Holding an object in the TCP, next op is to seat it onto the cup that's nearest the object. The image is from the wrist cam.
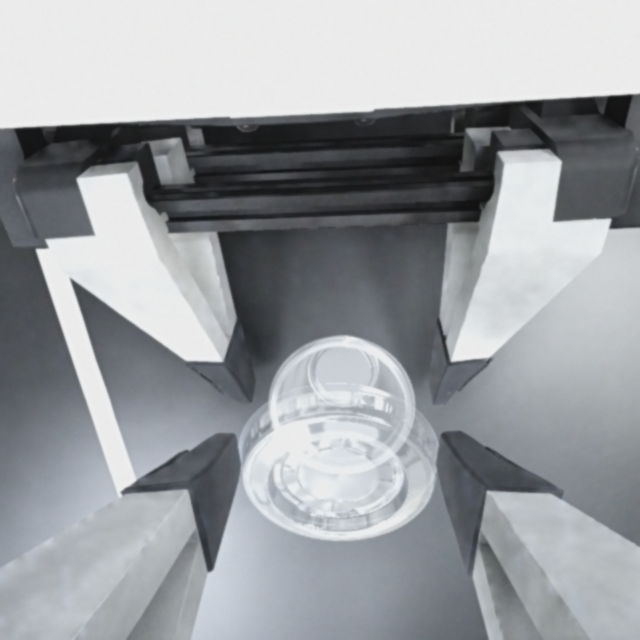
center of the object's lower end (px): (337, 460)
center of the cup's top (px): (341, 408)
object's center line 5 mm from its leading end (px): (337, 477)
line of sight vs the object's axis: 49°
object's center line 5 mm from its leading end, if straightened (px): (337, 470)
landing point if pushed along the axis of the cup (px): (340, 406)
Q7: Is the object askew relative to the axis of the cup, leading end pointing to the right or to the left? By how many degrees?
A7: left, 2°
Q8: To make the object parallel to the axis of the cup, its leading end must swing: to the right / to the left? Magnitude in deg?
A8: right, 2°
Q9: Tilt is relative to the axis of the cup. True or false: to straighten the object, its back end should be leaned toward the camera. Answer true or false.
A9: true
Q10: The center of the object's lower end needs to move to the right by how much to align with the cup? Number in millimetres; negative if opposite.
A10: 0.1
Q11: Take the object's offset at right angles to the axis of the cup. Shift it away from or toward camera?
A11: Away
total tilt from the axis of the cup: 21°
